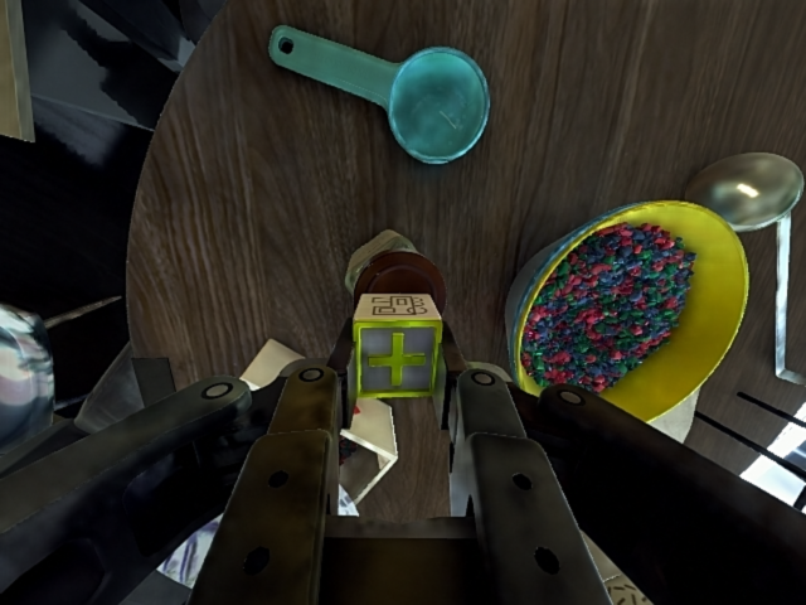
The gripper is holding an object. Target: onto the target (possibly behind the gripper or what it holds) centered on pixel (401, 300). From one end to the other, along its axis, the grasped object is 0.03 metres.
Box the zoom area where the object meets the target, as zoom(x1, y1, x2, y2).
zoom(270, 190, 470, 390)
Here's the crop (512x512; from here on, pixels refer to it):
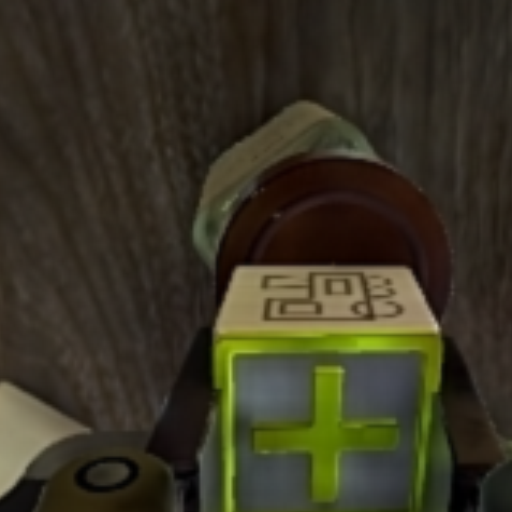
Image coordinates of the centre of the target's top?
(336, 283)
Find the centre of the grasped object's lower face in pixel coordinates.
(321, 348)
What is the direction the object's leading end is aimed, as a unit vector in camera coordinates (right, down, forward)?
[-0.04, -0.31, 0.95]
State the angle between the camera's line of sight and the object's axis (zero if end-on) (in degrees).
23 degrees
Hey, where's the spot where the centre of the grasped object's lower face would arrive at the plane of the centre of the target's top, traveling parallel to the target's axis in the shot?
(315, 326)
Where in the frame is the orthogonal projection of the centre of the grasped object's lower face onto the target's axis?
(345, 302)
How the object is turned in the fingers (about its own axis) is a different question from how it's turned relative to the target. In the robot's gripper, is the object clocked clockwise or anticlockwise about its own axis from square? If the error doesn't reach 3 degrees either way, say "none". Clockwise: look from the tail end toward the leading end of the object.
none
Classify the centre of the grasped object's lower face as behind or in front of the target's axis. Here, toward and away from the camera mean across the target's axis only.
behind
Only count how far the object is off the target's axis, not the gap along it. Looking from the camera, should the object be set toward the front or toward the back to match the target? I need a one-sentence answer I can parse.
It should be set toward the front.
